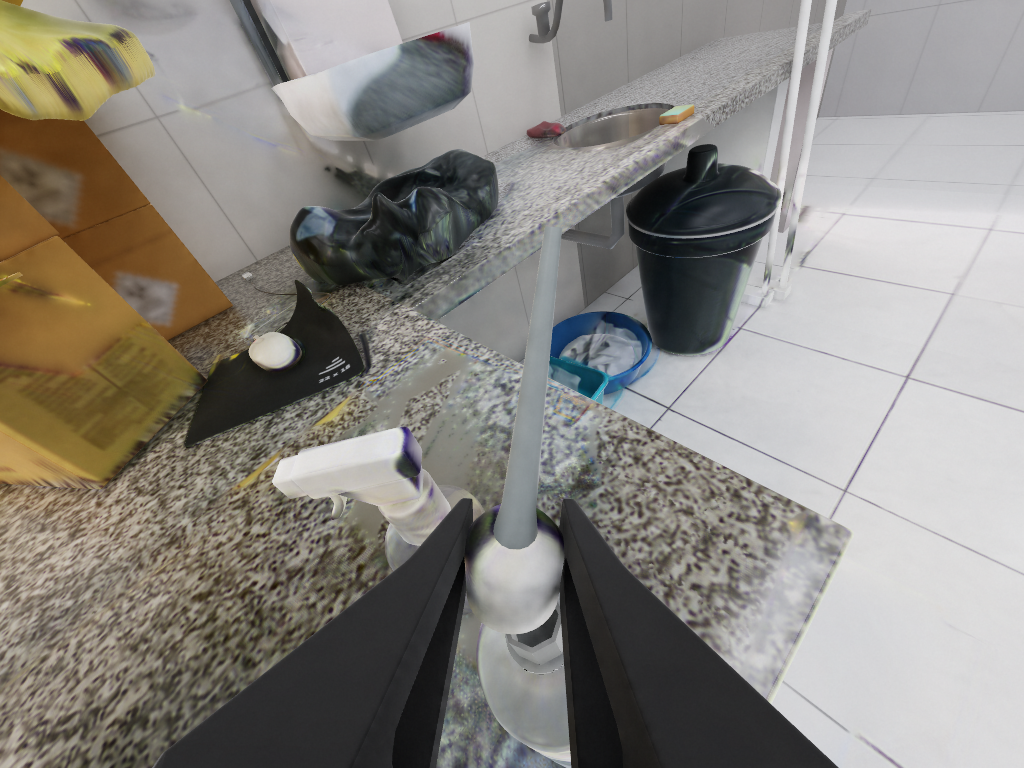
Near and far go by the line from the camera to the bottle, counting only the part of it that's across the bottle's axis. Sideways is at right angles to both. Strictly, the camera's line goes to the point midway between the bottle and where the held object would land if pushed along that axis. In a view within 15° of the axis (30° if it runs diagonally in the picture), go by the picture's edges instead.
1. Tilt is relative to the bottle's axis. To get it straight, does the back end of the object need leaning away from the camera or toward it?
Toward the camera

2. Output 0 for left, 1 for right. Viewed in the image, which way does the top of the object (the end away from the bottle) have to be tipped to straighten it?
0
